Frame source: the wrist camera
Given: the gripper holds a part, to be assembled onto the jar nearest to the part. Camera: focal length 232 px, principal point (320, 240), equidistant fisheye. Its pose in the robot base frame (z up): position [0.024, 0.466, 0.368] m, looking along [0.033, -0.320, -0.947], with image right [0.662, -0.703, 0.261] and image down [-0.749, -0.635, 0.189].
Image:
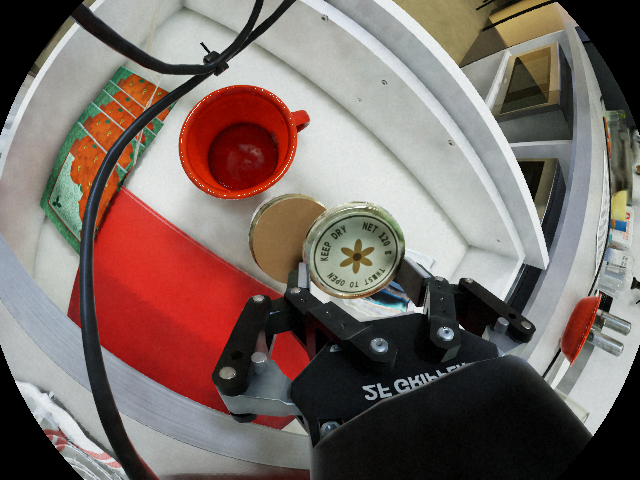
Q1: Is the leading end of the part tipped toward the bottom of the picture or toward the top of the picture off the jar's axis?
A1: Up
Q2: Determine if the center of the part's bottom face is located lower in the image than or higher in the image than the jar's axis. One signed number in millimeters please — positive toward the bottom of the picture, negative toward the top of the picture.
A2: 4.1
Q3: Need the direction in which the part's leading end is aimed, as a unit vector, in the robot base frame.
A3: [0.26, 0.00, -0.96]
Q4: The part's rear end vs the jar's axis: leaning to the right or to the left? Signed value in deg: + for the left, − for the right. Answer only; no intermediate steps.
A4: 11
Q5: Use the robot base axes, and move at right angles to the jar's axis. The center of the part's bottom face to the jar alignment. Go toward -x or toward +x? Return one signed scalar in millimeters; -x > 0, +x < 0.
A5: 22.5
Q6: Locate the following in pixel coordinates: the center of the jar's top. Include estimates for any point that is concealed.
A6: (297, 243)
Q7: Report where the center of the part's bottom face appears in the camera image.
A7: (354, 251)
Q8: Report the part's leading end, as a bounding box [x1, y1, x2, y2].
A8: [302, 200, 402, 294]
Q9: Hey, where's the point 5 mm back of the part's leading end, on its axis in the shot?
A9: (356, 254)
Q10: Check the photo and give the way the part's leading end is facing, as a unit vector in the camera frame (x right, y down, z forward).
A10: [-0.07, -0.38, 0.92]
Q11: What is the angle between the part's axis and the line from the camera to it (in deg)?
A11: 28°
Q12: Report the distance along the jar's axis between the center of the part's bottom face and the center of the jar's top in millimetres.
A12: Hard to tell at this size: probably 13 to 31 mm. A closer look would help.
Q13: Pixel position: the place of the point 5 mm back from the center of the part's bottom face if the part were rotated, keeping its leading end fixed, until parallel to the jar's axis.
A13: (357, 253)
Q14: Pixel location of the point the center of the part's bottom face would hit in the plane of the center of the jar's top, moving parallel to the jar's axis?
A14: (343, 245)
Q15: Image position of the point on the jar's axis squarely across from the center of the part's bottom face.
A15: (302, 249)
